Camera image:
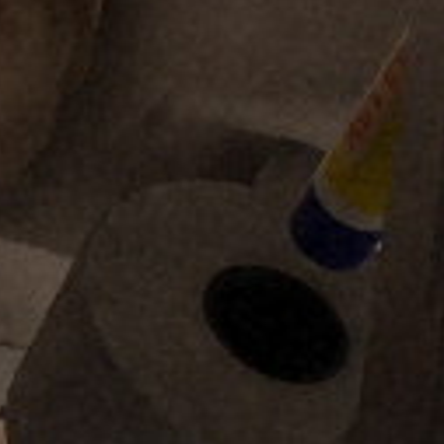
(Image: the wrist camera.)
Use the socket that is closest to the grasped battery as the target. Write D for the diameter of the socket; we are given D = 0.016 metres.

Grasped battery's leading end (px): (321, 247)
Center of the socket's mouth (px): (276, 323)
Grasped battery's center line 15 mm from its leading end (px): (379, 159)
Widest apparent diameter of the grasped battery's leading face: 81 px
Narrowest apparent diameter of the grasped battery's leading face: 53 px
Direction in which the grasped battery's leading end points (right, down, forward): [-0.47, 0.72, 0.51]
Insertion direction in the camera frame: [-0.46, 0.76, 0.45]
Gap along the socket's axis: 11 mm
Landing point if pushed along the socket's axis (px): (281, 313)
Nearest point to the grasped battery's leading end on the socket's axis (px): (317, 257)
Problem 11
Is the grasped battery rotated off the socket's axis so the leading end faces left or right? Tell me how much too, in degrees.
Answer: Left, 2 degrees
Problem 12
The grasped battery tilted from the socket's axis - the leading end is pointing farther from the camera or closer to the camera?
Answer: Farther
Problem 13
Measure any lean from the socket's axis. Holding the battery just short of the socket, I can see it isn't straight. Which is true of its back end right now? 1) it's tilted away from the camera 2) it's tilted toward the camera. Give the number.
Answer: 2
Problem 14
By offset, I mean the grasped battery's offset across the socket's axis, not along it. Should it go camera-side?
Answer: Yes.
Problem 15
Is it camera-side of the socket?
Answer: No.
